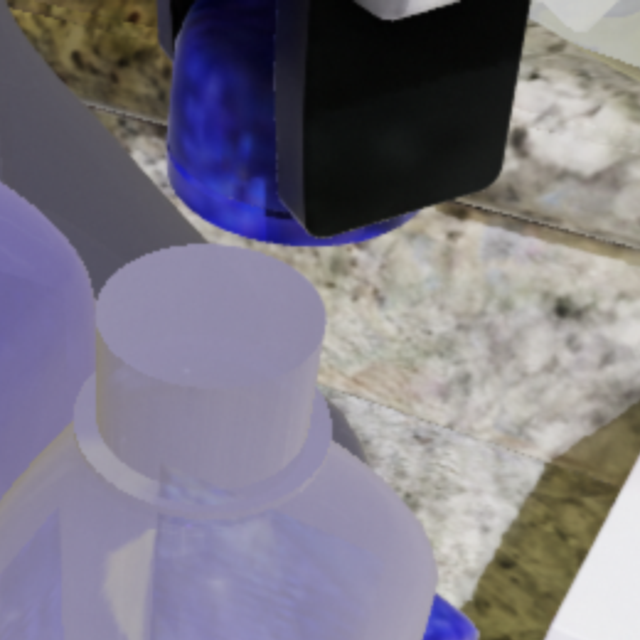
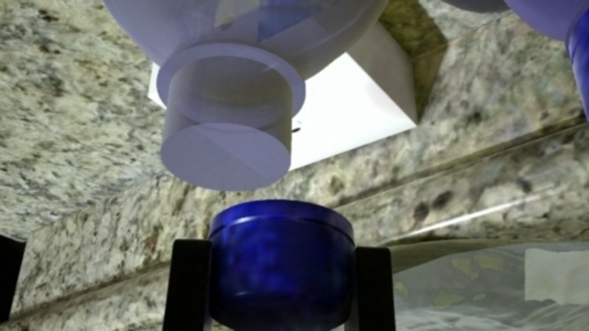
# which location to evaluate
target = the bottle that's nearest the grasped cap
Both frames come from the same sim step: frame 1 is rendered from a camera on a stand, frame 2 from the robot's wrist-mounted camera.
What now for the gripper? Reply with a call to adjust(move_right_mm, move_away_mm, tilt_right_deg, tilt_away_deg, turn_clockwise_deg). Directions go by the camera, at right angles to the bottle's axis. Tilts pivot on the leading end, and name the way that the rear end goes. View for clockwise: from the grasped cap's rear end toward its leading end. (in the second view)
adjust(-12.2, -15.1, 1, 0, 0)
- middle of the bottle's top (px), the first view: [209, 310]
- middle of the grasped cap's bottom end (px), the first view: [297, 168]
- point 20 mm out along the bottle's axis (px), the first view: [222, 157]
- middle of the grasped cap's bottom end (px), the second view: [281, 232]
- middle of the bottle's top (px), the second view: [226, 160]
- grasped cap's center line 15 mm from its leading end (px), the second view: [279, 300]
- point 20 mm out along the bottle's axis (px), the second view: [219, 252]
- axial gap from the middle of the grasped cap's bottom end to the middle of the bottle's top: 8 mm
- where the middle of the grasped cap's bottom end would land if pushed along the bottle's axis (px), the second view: [282, 198]
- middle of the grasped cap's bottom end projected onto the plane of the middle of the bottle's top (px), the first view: [289, 227]

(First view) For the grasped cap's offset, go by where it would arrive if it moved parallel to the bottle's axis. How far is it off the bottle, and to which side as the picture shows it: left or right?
8 mm to the right

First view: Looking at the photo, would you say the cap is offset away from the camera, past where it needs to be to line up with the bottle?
Yes

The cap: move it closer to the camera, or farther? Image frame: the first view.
Closer
